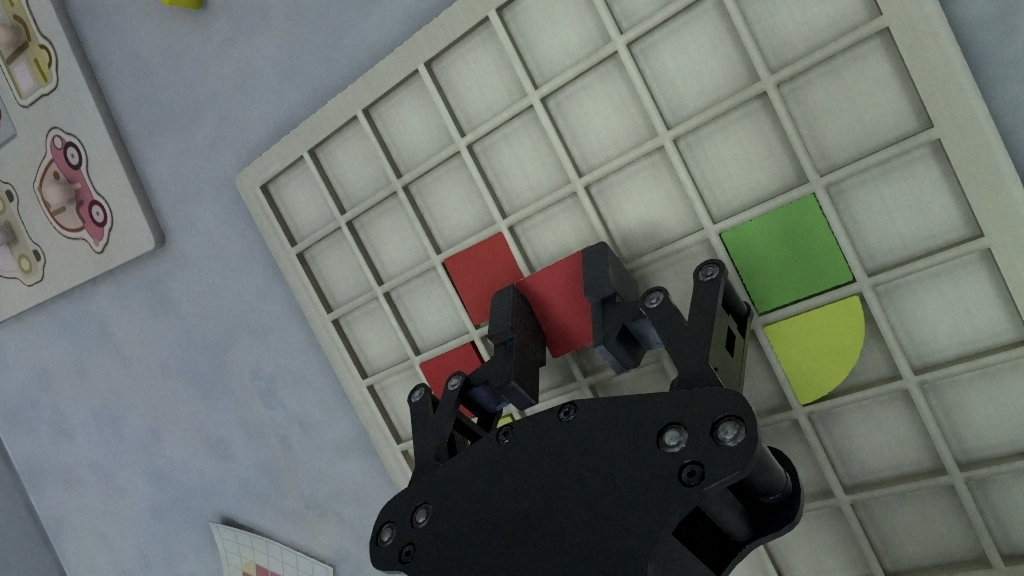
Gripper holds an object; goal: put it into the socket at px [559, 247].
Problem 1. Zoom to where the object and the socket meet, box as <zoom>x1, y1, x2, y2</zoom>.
<zoom>470, 180, 830, 540</zoom>
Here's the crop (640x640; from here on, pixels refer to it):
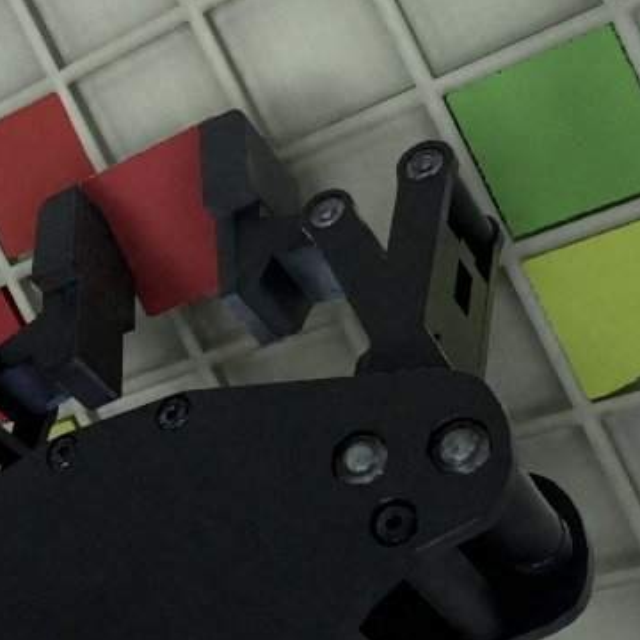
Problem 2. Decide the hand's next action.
Swing the object's tail end 2° left and 3° down in the image, pivoting on its leading end. Move the object 10 mm left and 12 mm up in the image. Then guide it straight in.
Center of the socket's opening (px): x=159, y=120
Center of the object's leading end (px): x=184, y=216
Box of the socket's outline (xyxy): [65, 19, 258, 214]
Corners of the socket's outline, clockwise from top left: x=65, y=84, x=188, y=19, x=258, y=157, x=131, y=214
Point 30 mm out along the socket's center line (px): x=93, y=161
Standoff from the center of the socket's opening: 15 mm
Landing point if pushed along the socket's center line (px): x=210, y=192
